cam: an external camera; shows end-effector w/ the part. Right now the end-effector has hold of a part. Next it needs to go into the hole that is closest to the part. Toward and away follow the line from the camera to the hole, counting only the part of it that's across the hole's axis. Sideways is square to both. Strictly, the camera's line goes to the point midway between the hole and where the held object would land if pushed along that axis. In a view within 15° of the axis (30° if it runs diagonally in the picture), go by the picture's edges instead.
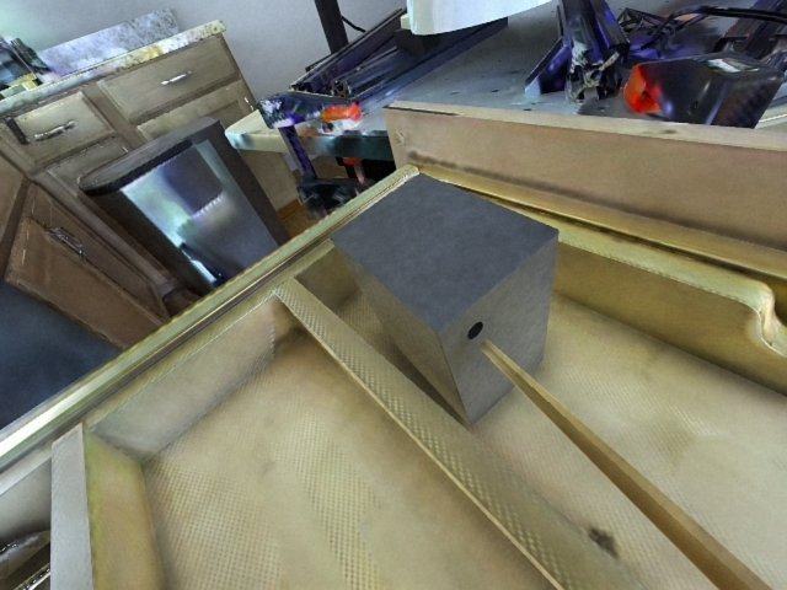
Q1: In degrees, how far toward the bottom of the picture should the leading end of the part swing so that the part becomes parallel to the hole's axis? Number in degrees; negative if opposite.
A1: +4

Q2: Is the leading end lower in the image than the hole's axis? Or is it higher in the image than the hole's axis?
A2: lower
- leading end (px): (483, 344)
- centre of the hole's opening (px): (475, 330)
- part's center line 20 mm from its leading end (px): (554, 410)
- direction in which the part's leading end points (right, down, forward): [-0.51, -0.56, 0.65]
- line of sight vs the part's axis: 67°
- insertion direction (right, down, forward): [-0.56, -0.51, 0.65]
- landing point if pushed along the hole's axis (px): (470, 333)
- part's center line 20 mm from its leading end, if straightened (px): (558, 405)
